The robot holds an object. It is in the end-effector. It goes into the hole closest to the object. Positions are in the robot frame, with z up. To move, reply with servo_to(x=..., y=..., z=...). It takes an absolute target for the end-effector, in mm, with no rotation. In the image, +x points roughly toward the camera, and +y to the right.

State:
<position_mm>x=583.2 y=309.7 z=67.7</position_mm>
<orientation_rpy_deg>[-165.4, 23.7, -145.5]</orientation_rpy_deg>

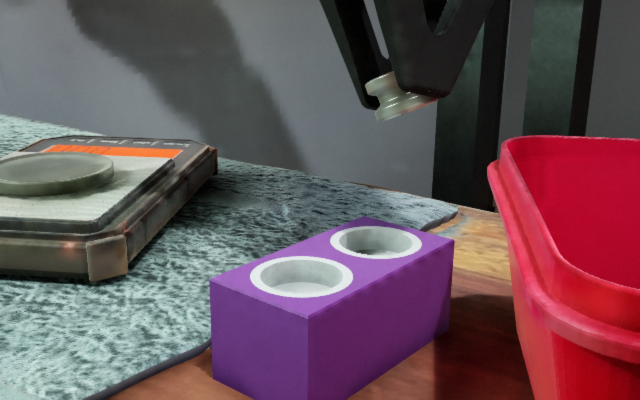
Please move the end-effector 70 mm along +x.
servo_to(x=653.2, y=309.7, z=67.7)
